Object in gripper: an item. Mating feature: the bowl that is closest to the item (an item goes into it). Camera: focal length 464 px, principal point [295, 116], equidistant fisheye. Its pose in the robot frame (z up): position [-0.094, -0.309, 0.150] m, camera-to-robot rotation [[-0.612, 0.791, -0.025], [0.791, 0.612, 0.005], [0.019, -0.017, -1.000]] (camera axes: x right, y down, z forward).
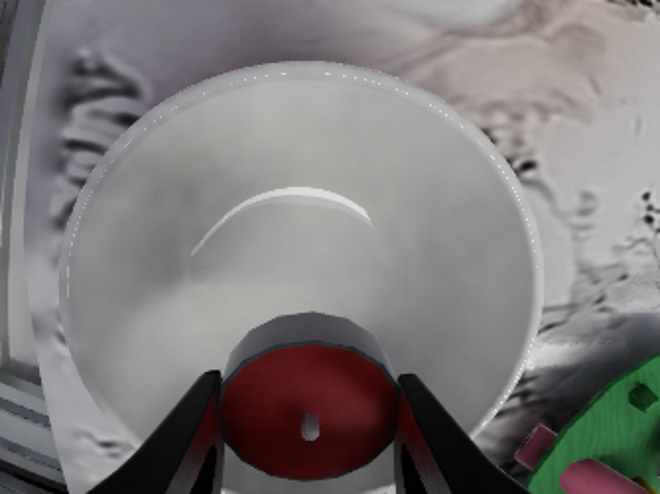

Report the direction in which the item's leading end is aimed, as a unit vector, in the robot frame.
[-0.02, 0.01, -1.00]
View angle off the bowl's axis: 26°
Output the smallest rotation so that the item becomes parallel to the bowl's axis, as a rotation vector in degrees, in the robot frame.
[-1, -1, 0]
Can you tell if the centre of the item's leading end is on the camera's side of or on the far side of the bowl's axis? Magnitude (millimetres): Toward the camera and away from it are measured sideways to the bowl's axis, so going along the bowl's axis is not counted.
13.7 mm to the far side
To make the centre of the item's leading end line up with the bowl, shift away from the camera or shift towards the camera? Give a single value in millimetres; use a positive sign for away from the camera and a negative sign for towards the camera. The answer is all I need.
-13.7
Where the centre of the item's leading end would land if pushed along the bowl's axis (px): [307, 381]
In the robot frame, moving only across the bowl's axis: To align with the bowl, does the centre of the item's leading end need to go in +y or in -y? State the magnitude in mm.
8.8 mm -y
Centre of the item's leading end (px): [308, 384]
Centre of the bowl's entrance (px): [306, 331]
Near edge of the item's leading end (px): [301, 311]
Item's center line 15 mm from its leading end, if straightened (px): [311, 421]
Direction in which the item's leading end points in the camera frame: [0.00, 0.01, 1.00]
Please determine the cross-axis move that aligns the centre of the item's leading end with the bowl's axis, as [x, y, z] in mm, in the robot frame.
[-10.5, -8.8, 0.0]
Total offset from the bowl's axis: 13.7 mm
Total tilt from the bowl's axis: 1°
